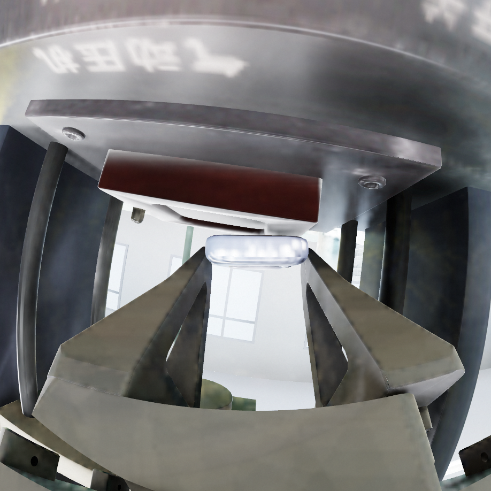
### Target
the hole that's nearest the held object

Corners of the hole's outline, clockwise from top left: [144, 201], [268, 221], [266, 236], [181, 222]
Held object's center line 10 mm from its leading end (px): [255, 265]
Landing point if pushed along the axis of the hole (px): [258, 227]
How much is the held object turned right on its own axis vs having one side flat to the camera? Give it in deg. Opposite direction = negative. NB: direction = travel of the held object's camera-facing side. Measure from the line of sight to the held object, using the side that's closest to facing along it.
2
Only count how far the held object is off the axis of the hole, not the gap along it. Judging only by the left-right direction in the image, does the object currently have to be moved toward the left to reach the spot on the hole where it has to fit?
Yes
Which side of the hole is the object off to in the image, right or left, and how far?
Right, 19.1 mm
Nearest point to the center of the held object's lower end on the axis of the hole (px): [212, 236]
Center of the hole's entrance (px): [214, 222]
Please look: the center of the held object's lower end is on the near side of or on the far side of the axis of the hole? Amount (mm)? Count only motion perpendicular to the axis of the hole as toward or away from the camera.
Hard to tell from this view: somewhere between 11.0 mm to the near side and 3.0 mm to the far side. A closer look or another angle would help.
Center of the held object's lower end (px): [255, 242]
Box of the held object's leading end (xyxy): [202, 232, 312, 247]
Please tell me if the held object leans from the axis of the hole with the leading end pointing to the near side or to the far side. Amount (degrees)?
3° to the far side
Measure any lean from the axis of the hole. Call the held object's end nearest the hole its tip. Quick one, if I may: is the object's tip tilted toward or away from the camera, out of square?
Away
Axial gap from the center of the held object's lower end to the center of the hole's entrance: 6.3 mm
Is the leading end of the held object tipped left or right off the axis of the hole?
Left
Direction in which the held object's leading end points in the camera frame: [0.00, -0.96, 0.28]
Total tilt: 8°
